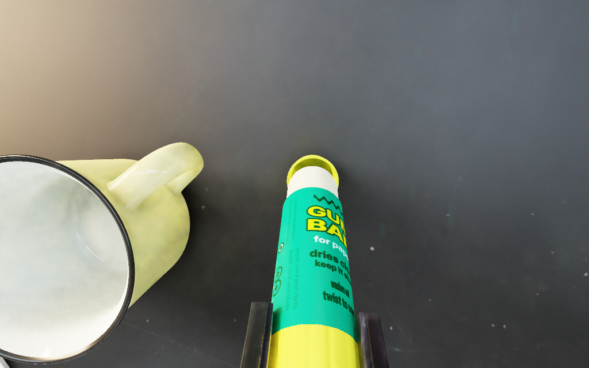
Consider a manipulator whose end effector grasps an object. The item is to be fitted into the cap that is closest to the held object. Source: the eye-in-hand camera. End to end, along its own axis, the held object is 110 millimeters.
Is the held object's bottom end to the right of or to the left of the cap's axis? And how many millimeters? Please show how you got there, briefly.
Leading end at (312, 184), cap at (312, 181)
Gap along the axis ≈ 9.8 mm
Pushed straight in, it lands at (312, 182)
Its miss has a component of 0.3 px to the left
Scale that way ≈ 1.7 px/mm
Offset = 0.3 / 1.7 = 0.2 mm
So: Left, 0.2 mm
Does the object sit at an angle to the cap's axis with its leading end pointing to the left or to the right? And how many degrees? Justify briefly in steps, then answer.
Leading end at (312, 184)
50 mm back along its center line: (312, 250)
If it were straight, that would be at (313, 198)
The difference has a component of 0.7 px to the left
At about 2.39 px/mm, that's 0.7 / 2.39 = 0.3 mm
Its back end leans asin(0.3 / 50) = 0° that way
So: 0°
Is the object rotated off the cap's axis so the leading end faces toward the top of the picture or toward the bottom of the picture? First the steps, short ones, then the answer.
Leading end at (312, 184)
50 mm back along its center line: (312, 250)
If it were straight, that would be at (313, 198)
The difference has a component of 54.8 px toward the bottom of the picture
At about 2.34 px/mm, that's 54.8 / 2.34 = 23.4 mm
Its back end leans asin(23.4 / 50) = 28° that way, so its leading end points toward the top of the picture
So: Up
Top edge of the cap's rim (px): (312, 158)
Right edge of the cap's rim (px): (336, 181)
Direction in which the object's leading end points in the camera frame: [0.05, -0.57, 0.82]
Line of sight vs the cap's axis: 6°
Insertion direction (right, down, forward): [0.05, -0.11, 0.99]
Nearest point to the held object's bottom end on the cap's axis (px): (312, 183)
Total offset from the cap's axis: 0.5 mm
